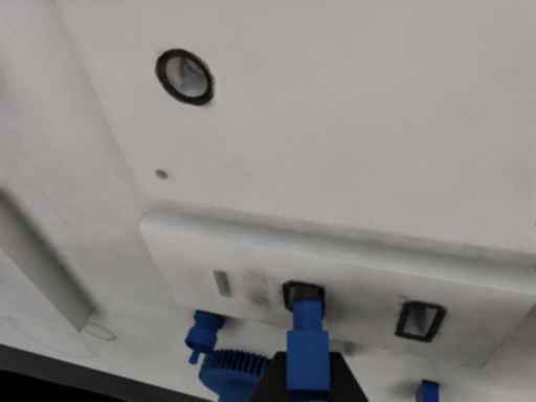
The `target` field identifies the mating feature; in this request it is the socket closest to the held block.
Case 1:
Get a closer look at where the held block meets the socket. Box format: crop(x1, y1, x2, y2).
crop(190, 192, 400, 402)
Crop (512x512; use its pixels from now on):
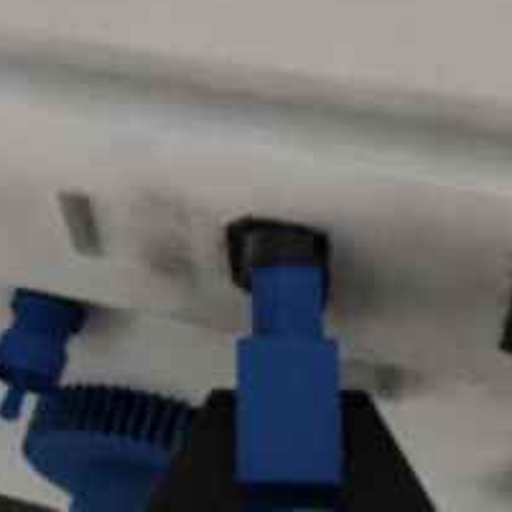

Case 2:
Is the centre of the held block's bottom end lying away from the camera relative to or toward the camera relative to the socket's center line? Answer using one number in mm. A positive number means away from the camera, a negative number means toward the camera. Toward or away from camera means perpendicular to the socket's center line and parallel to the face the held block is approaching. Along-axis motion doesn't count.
-2.3

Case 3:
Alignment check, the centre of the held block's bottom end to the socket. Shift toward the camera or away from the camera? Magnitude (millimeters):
away, 2.3 mm

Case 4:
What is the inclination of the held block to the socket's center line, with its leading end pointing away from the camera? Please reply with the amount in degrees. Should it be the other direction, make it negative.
-8

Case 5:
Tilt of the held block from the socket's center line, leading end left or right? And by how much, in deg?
left, 13°

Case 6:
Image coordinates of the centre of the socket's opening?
x=279, y=264

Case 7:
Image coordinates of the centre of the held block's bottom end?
x=286, y=278

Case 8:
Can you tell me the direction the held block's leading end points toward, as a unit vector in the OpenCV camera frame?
[0.04, -0.83, 0.56]

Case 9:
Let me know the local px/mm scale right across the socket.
7.3

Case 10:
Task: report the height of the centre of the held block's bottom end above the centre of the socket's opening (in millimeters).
3.1 mm

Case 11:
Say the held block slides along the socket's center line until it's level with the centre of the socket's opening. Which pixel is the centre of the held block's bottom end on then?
x=291, y=258

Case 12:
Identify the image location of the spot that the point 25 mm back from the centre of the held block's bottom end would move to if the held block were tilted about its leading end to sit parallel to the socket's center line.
x=245, y=468
